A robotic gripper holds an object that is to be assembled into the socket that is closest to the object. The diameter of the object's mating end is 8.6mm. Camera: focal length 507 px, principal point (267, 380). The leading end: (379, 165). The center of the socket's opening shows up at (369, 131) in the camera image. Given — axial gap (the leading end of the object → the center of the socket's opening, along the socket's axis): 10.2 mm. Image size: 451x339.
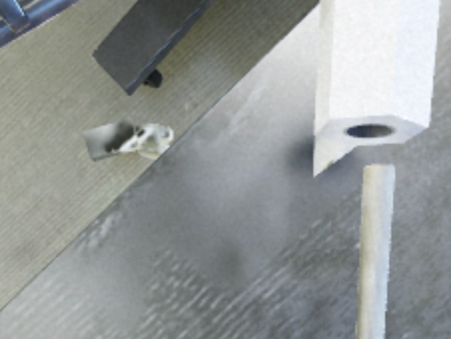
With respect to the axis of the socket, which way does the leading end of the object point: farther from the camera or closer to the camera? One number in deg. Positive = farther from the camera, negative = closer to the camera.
-9.5
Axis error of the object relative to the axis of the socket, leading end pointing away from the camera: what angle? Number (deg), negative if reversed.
-9.5
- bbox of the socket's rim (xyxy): [346, 124, 392, 137]
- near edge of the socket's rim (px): (369, 124)
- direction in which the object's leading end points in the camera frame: [-0.01, -0.94, -0.35]
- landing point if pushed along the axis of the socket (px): (382, 126)
